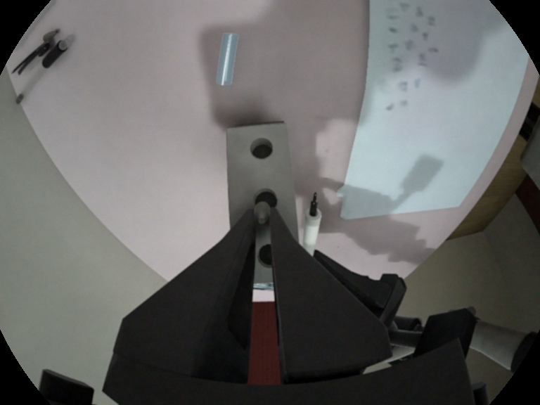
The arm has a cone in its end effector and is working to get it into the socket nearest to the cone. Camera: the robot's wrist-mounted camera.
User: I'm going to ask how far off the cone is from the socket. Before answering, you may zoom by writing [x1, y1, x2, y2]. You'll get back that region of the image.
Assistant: [210, 160, 310, 260]
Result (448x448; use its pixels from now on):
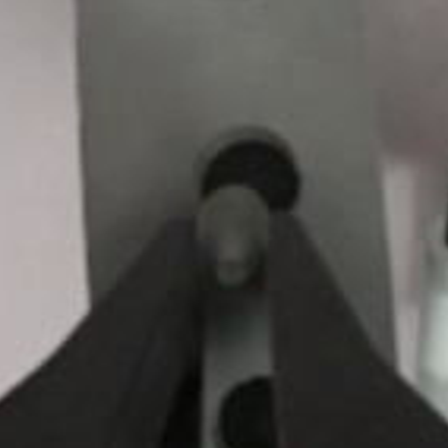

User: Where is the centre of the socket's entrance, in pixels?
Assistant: (246, 178)

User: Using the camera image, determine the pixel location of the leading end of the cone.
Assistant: (234, 217)

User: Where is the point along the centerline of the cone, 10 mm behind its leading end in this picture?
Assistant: (231, 249)

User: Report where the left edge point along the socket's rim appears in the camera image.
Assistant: (191, 179)

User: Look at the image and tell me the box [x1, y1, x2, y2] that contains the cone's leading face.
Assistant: [200, 185, 269, 249]

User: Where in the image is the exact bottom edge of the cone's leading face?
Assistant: (234, 250)

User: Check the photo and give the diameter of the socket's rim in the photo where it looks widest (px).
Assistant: 110

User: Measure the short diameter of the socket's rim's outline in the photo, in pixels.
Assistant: 107

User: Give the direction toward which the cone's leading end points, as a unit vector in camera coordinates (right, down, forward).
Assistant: [-0.01, -0.30, 0.95]

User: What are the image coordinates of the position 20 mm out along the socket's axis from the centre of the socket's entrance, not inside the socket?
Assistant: (236, 149)

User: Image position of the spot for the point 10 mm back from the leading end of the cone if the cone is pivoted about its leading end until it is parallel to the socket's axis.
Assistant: (228, 208)

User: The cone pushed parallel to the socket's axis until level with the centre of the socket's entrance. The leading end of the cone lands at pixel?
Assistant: (235, 219)

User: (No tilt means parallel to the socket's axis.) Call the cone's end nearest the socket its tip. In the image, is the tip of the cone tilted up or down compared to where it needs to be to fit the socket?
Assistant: up

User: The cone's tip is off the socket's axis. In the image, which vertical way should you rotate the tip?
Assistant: Down

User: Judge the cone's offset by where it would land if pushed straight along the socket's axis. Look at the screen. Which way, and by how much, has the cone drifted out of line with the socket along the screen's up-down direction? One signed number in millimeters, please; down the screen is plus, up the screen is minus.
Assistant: +4.8 mm

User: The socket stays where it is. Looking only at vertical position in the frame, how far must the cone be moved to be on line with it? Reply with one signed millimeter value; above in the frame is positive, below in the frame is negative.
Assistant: +4.8 mm

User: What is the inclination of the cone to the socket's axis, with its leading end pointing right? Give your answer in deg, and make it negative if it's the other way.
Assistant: -2

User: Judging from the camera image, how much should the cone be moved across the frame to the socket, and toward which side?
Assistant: 1.3 mm toward the right

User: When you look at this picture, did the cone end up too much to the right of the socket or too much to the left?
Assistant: left
